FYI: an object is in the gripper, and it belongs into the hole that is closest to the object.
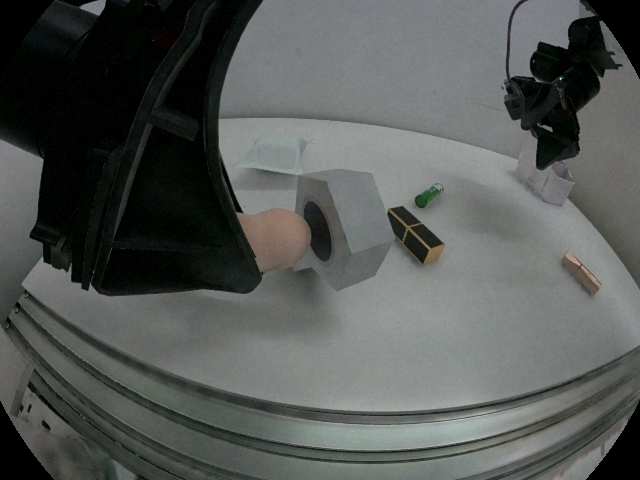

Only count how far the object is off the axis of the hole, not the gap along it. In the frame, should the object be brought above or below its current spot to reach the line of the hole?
Below

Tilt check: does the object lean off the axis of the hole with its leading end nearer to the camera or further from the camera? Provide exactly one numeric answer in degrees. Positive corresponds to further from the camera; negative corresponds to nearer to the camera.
0

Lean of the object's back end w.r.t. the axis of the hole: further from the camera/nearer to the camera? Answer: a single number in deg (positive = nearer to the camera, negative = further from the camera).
0

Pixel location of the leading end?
(309, 230)

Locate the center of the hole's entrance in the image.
(316, 231)

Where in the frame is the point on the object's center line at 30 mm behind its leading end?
(260, 243)

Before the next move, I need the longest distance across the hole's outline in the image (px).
63 px

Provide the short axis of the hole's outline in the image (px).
23 px

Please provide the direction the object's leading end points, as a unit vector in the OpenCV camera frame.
[0.90, -0.25, 0.37]

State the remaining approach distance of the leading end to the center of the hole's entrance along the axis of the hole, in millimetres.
3.8 mm

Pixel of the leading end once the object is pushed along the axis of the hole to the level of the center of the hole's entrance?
(315, 228)
